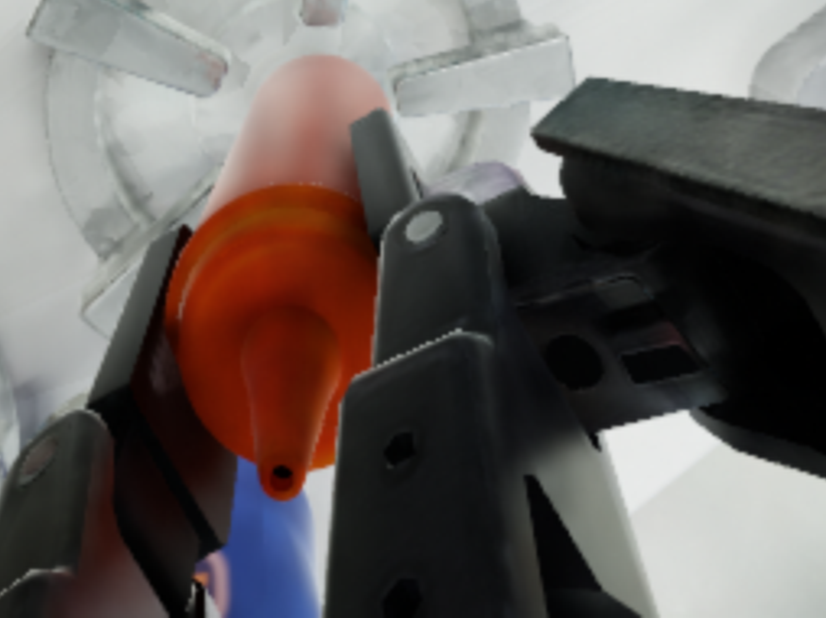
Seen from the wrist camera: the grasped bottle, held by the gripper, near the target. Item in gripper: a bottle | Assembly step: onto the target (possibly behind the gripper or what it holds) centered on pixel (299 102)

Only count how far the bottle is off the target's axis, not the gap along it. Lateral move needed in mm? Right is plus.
-2.8 mm

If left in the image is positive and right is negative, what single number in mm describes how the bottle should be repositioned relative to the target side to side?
+2.8 mm

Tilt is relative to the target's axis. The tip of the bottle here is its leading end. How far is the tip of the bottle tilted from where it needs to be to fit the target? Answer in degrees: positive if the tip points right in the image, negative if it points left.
+8°

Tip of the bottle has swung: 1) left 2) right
2

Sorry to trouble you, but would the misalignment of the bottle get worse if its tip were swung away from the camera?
Yes

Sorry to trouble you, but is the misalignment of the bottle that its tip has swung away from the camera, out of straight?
Yes

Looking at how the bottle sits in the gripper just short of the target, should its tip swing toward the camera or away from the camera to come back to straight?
Its tip should swing 11° toward the camera.
